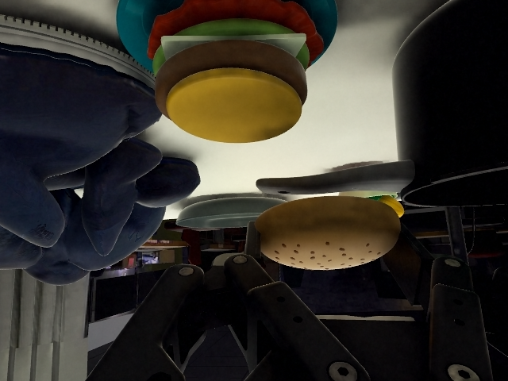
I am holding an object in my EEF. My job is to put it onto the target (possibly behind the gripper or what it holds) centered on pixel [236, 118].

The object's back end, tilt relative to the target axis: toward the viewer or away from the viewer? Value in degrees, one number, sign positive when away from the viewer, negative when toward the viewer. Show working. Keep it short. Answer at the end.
If it were straight, the object would be seen about 85° from end-on
It's seen about 70° from end-on
Its back end leans 85 - 70 = 15° toward the viewer, so its leading end points away from the viewer
Answer: -15

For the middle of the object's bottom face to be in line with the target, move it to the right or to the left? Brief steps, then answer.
Leading end at [323, 222], target at [236, 118]
Gap along the axis ≈ 47.8 mm
Pushed straight on, it lands at [314, 129]
Its miss has a component of 77.0 px to the right
Scale that way ≈ 2.08 px/mm
Offset = 77.0 / 2.08 = 37.0 mm
Answer: left

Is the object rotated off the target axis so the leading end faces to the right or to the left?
right

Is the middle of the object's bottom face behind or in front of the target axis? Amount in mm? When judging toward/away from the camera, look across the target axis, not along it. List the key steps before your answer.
Leading end at [323, 222], target at [236, 118]
Gap along the axis ≈ 47.8 mm
Pushed straight on, it lands at [314, 129]
Its miss has a component of 17.8 px away from the viewer
Scale that way ≈ 0.78 px/mm
Offset = 17.8 / 0.78 = 22.8 mm
Answer: 22.8 mm behind
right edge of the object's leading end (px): [394, 220]
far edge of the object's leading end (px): [318, 242]
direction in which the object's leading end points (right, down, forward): [0.01, -0.90, 0.43]
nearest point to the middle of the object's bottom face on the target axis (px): [241, 223]
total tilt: 15°
